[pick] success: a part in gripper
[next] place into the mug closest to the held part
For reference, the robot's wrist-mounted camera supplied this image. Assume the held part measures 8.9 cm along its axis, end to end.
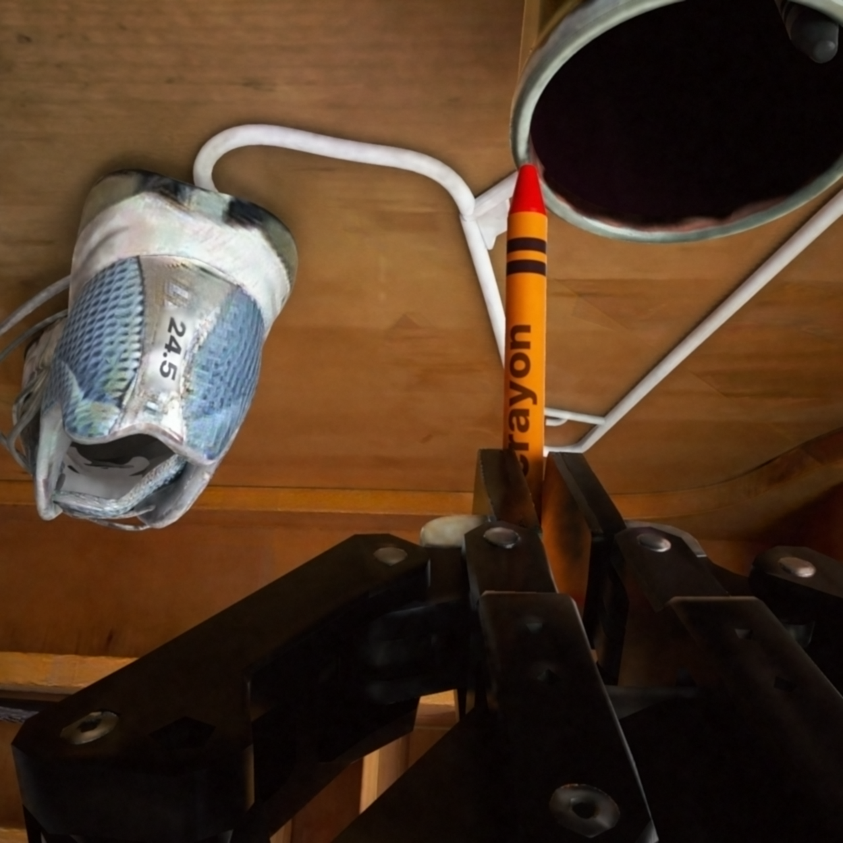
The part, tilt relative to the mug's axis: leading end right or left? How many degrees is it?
right, 3 degrees

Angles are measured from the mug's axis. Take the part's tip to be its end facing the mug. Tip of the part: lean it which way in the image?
Left

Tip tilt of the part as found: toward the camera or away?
As found, the tip is tilted 19° toward the camera.

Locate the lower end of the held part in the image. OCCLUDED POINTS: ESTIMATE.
(527, 165)

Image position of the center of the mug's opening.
(690, 137)

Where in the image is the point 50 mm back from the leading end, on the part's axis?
(523, 405)

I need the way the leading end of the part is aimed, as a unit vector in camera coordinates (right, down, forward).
[0.03, -0.99, 0.10]

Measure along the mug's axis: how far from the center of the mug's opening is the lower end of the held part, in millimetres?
6 mm

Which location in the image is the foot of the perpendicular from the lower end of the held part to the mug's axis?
(693, 161)

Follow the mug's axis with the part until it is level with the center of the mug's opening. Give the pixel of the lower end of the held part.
(528, 141)
